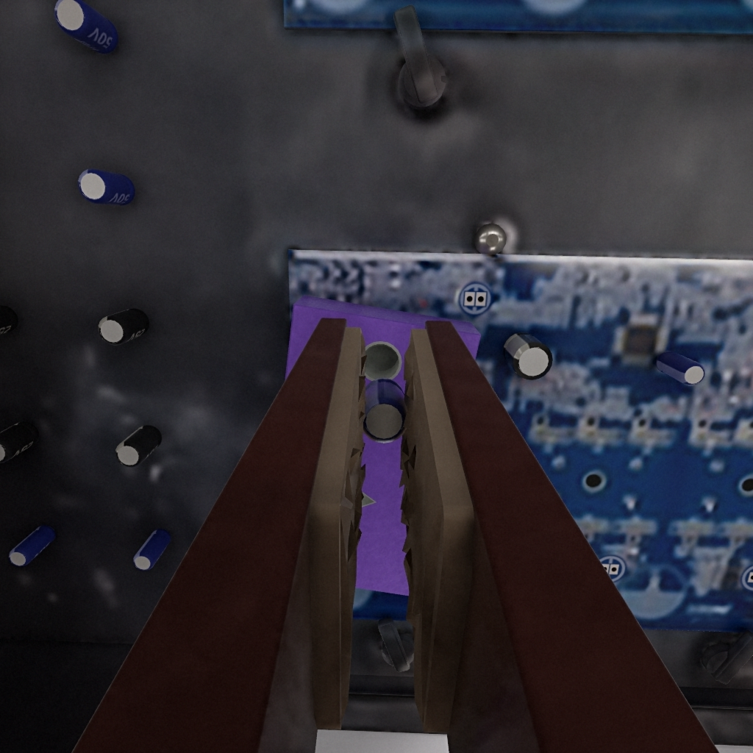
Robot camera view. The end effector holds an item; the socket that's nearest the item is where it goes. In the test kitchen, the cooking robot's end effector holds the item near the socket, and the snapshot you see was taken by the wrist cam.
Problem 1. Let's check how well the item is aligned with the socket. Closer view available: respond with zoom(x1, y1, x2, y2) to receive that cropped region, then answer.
zoom(310, 310, 460, 460)
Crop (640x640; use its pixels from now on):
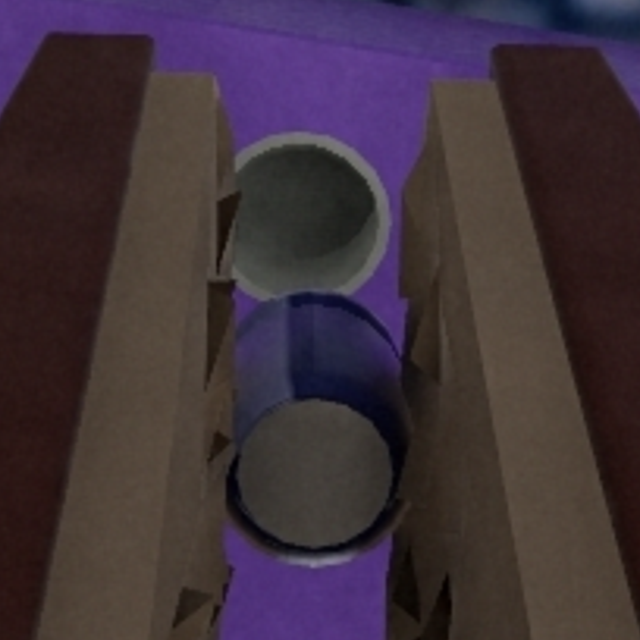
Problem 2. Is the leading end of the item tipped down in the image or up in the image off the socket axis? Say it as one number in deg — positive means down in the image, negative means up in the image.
+2.9
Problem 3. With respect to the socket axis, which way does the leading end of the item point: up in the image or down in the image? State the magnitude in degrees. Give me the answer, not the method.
2.9° down
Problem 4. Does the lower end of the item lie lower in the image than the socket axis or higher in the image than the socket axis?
higher
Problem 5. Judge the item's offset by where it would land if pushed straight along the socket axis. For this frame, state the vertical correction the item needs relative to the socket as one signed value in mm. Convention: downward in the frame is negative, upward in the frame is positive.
-2 mm
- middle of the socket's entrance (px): [298, 221]
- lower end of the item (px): [311, 372]
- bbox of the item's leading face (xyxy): [220, 284, 402, 459]
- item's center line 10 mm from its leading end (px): [314, 464]
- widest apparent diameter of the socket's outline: 161 px
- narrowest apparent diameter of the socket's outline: 153 px
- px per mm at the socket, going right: 21.5
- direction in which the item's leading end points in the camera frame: [0.00, -0.24, 0.97]
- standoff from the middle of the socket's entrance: 26 mm
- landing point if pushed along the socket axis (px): [317, 186]
